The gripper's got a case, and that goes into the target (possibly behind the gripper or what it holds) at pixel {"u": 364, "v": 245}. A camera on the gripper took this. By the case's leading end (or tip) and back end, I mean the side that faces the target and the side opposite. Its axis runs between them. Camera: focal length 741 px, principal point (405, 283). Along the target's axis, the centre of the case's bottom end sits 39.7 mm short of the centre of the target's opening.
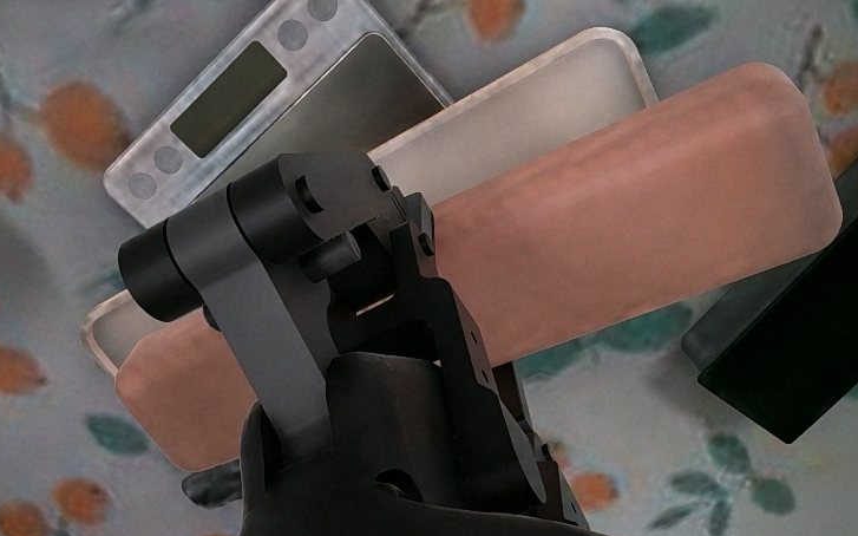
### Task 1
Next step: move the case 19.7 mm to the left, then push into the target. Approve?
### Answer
Not yet. Tilt the case's back end 11° to the right and 5° toward the viewer, pivoting on its leading end. Then make that move, and push it straight in.
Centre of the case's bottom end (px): (432, 288)
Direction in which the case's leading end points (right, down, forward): [0.15, -0.48, 0.86]
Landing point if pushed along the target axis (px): (423, 240)
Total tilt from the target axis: 13°
